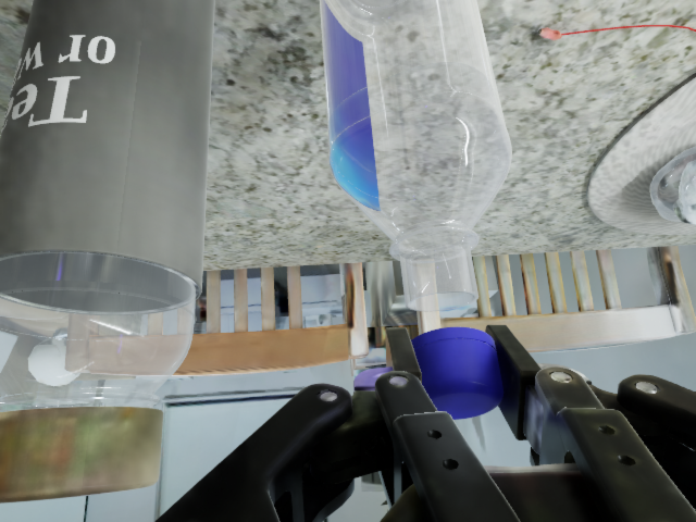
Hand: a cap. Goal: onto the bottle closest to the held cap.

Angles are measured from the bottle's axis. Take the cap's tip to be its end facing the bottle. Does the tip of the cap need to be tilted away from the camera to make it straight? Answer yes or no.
no
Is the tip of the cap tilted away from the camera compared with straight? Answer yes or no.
yes
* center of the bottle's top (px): [441, 301]
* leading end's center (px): [448, 348]
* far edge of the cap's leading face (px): [451, 367]
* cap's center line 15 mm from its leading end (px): [455, 391]
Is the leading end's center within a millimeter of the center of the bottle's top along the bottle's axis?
no
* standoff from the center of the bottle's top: 16.4 mm
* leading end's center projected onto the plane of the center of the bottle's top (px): [441, 301]
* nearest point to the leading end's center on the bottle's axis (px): [448, 348]
